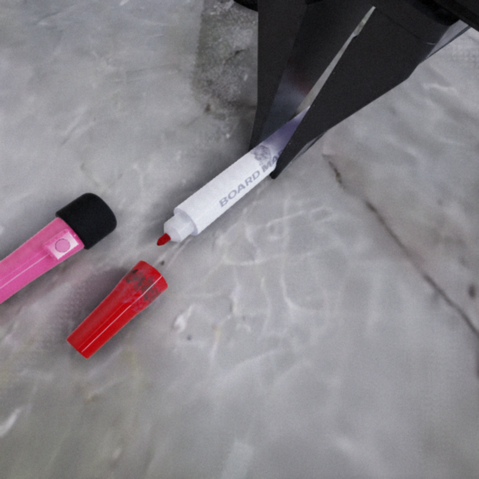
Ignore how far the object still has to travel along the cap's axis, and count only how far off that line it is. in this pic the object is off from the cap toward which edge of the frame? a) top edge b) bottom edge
a

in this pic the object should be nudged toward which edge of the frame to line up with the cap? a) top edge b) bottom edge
b

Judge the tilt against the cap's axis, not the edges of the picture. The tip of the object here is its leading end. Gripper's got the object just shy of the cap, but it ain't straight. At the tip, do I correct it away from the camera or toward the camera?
Toward

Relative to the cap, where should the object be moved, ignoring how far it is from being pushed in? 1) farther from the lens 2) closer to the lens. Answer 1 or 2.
2

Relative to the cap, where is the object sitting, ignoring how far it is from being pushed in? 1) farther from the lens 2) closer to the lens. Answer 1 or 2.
1

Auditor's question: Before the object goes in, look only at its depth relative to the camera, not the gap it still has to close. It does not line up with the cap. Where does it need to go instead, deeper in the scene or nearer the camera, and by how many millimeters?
Nearer the camera, 4.2 mm

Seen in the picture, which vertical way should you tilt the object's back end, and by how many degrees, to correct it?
Up, 4°

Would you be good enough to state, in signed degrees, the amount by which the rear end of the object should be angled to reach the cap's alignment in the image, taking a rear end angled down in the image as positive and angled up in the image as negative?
-4°

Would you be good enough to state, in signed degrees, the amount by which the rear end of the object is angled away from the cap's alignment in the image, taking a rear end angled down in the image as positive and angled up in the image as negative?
+4°
